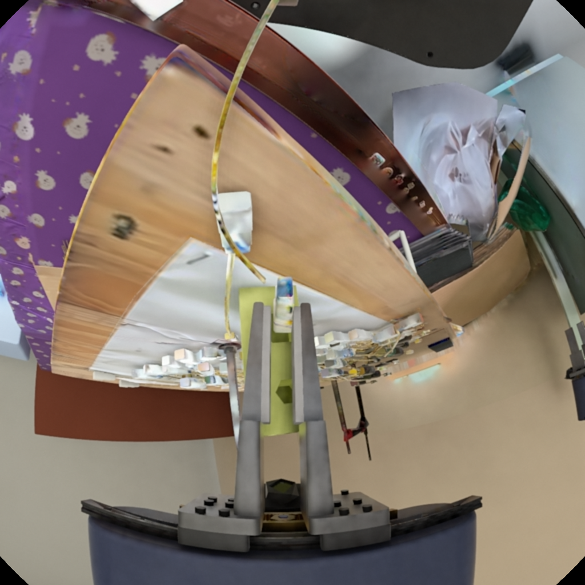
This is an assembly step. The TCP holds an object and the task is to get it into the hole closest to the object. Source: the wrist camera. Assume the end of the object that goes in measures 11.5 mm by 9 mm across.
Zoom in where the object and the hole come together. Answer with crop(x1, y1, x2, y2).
crop(220, 270, 330, 380)
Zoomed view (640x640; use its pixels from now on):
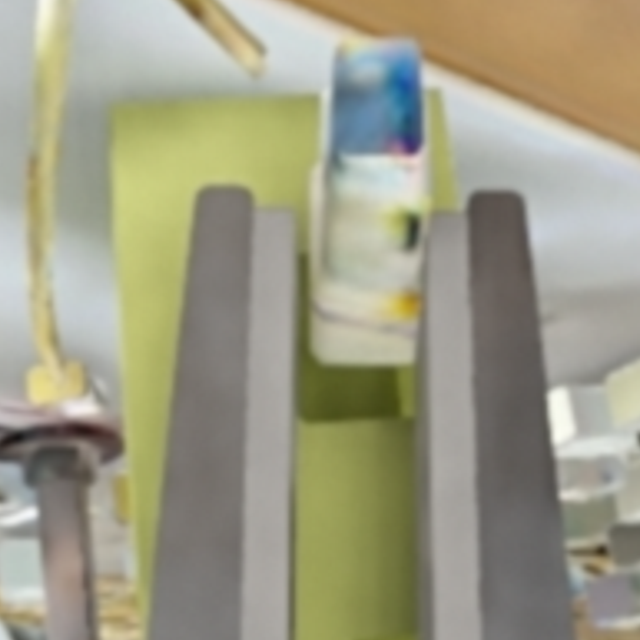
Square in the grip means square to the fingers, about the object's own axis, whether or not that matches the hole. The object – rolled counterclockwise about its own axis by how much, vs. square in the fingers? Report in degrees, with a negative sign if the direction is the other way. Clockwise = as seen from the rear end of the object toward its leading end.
1.0
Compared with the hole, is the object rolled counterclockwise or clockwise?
Clockwise
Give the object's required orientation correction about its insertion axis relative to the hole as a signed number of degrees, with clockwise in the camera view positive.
-5.7°
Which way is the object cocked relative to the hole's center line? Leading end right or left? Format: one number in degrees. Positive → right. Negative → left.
5.1
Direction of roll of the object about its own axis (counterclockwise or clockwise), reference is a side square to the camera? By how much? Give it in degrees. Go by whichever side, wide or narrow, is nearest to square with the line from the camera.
4.7° counterclockwise
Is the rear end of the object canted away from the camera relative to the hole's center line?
Yes
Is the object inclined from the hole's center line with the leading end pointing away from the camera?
No
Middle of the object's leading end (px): [364, 304]
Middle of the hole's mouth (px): [357, 333]
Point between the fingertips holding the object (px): [358, 255]
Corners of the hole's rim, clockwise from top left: [273, 254], [421, 245], [444, 413], [290, 425]
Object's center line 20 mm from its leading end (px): [373, 178]
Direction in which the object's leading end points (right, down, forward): [-0.06, 0.55, 0.83]
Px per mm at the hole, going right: 11.4
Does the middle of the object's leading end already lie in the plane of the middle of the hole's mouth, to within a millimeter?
No
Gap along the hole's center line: 6.8 mm
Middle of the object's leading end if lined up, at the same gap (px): [365, 304]
